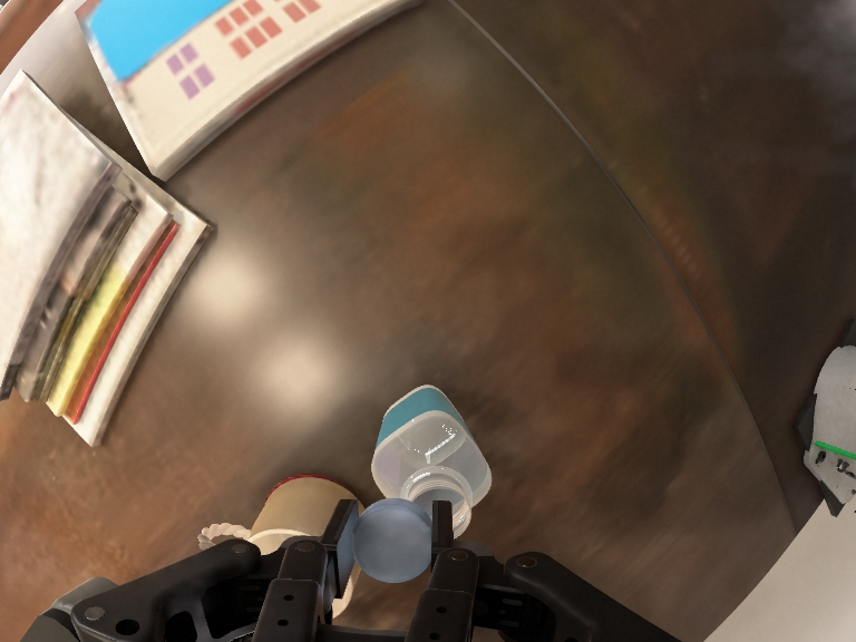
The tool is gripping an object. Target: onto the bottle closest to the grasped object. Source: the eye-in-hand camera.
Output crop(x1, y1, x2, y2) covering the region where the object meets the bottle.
crop(280, 422, 500, 642)
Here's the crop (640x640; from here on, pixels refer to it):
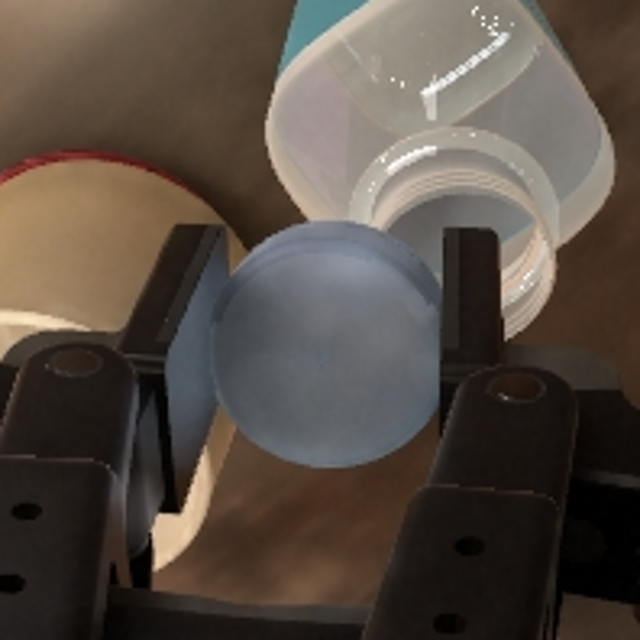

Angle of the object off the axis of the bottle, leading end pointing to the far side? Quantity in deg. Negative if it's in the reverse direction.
16

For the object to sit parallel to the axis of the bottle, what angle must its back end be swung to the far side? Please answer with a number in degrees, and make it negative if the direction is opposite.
16

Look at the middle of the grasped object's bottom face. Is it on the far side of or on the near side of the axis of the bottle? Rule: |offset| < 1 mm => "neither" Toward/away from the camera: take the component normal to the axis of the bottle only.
far side

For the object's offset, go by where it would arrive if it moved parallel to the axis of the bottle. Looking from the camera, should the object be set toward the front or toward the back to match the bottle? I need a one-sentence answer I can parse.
It should be set toward the front.

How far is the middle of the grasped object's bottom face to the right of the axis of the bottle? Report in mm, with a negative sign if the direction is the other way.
-17.6

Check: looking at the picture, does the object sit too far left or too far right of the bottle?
Too far left

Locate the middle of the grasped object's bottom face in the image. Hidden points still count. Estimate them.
(335, 330)

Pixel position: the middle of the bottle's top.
(461, 272)

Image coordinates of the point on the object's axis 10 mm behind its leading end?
(328, 347)

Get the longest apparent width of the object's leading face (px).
231 px

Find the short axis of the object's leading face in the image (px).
215 px

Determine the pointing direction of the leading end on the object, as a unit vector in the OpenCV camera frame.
[0.00, 0.27, 0.96]

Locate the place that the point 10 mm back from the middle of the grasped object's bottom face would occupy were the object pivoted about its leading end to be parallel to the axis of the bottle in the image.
(333, 366)
